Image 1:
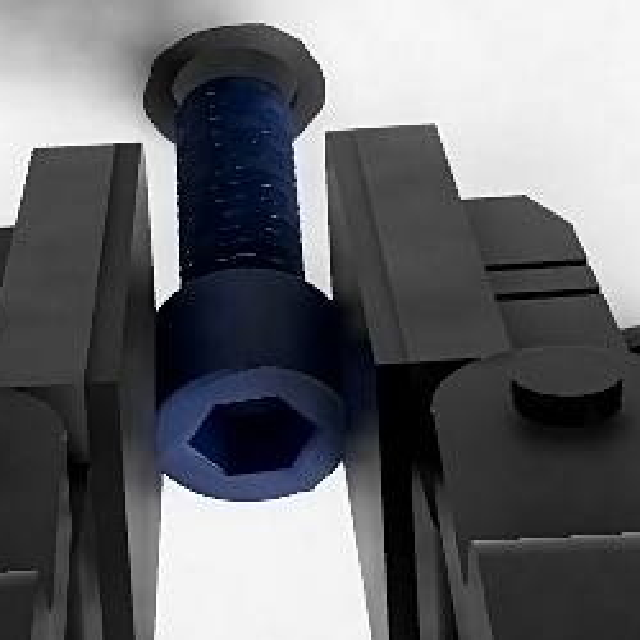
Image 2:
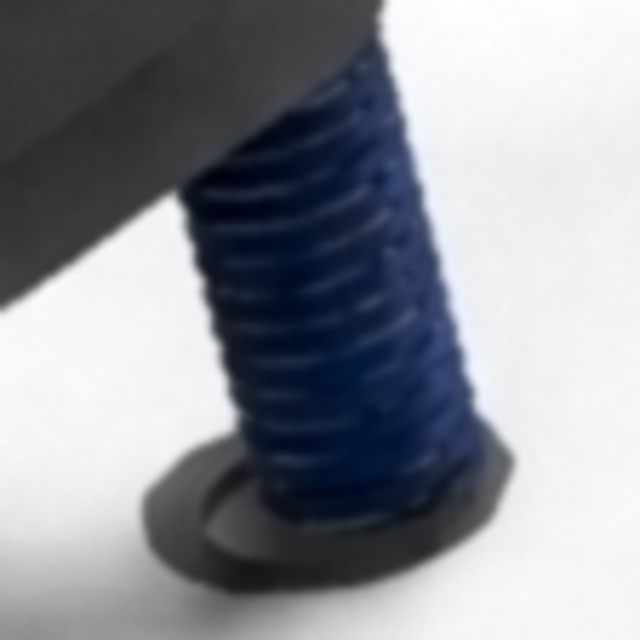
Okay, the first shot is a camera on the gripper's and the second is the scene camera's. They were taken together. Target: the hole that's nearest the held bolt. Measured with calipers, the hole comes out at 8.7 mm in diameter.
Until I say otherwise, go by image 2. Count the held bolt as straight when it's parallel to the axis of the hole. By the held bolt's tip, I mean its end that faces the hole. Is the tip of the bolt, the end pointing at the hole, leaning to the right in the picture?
Yes
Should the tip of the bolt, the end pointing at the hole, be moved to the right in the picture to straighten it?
No
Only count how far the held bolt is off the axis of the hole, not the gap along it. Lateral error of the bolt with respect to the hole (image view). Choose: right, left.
Right
